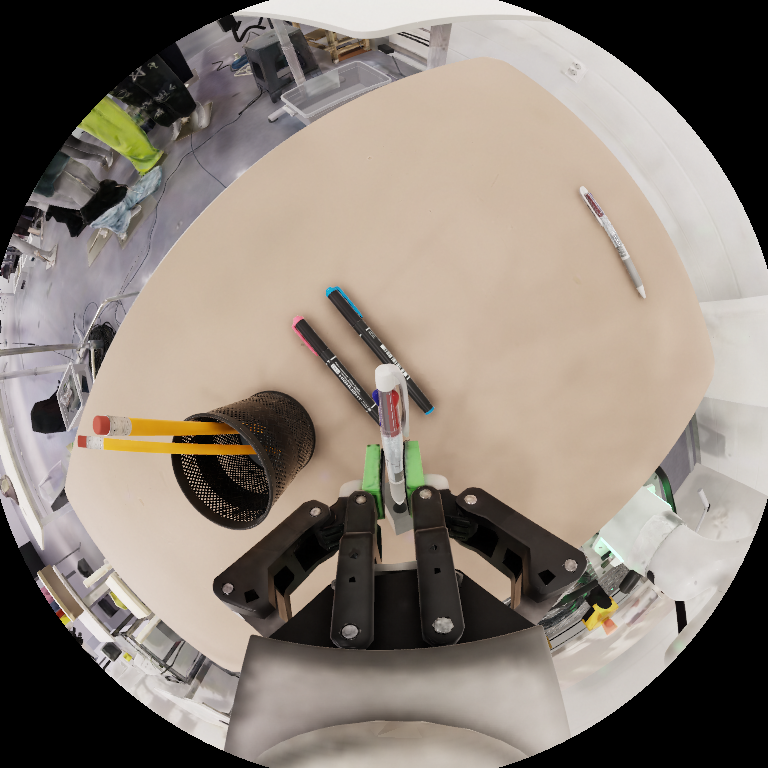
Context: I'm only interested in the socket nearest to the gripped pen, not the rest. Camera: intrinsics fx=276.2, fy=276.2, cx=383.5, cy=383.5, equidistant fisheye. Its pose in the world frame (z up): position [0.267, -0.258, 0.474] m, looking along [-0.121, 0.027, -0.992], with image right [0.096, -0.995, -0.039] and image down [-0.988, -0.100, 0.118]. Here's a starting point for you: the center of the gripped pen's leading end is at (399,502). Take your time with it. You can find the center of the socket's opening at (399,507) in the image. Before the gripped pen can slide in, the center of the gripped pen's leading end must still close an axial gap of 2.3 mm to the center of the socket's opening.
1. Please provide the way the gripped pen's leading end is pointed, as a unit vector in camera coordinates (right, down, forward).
[0.09, 0.70, 0.71]
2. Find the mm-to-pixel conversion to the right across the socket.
1.3
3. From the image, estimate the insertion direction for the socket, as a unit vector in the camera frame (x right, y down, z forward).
[0.12, 0.86, 0.50]
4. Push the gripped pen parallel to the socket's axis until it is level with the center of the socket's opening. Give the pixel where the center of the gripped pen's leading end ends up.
(400,504)
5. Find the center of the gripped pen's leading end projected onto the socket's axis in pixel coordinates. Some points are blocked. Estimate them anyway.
(399,506)
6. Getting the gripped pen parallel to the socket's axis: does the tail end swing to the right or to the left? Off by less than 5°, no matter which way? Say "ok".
ok
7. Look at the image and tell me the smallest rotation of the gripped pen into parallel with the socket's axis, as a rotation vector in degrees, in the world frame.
[-4, 15, 1]
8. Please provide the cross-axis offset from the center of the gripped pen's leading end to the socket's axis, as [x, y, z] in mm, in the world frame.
[-1.3, 0.0, 2.9]
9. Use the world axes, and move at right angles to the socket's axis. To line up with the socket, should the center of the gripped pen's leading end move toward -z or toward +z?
+z
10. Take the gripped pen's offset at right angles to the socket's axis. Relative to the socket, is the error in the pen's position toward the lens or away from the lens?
Away from the lens
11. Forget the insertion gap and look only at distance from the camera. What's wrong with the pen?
Too far from the camera.
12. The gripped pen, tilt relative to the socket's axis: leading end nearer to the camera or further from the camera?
further
